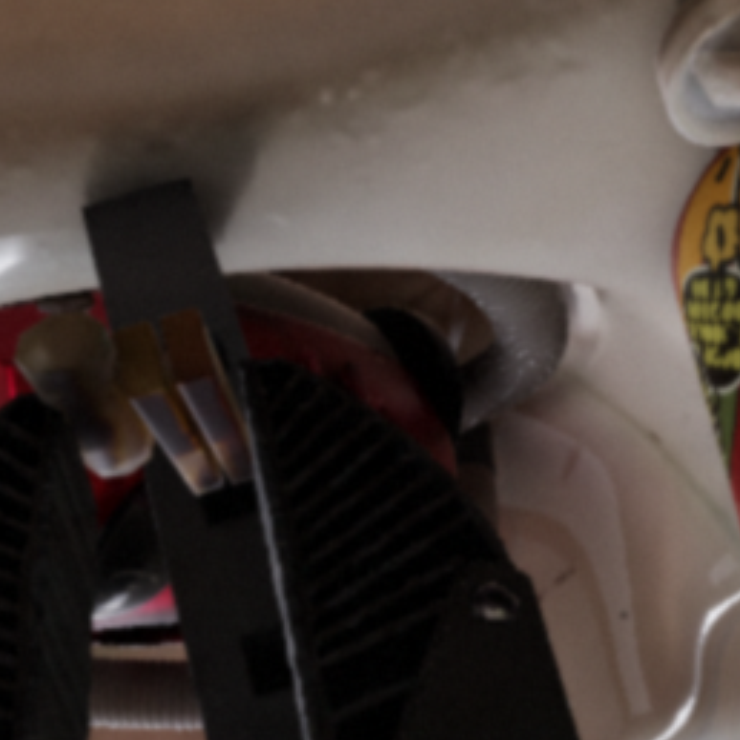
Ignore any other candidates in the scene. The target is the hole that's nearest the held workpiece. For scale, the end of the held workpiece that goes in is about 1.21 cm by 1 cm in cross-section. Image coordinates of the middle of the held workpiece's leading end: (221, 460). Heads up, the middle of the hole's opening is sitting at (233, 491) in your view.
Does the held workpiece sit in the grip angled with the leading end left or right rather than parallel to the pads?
Right
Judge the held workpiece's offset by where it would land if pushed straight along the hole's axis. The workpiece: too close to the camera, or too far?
Too close
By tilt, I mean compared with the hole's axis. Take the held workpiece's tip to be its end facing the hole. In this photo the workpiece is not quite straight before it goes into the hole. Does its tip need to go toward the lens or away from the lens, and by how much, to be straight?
Toward the lens, 17°
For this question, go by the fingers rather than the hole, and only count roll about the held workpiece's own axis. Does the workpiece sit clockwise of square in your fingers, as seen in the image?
No
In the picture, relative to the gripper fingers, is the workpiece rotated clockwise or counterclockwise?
It's rotated counterclockwise.
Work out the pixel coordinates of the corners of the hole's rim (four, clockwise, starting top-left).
(193, 478), (259, 457), (274, 505), (206, 527)
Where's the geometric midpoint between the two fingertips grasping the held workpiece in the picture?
(164, 439)
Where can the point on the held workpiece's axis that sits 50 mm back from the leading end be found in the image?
(168, 359)
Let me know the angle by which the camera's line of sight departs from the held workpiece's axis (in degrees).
17 degrees
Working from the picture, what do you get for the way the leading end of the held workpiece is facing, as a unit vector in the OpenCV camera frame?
[0.11, 0.31, 0.94]
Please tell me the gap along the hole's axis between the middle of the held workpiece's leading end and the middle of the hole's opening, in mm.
14.1 mm
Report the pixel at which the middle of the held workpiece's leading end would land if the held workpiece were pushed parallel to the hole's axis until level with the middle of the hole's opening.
(235, 501)
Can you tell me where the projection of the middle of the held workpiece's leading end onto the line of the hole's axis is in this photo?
(219, 451)
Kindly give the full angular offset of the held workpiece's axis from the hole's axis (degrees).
17 degrees
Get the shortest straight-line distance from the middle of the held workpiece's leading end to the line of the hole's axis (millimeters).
2.1 mm
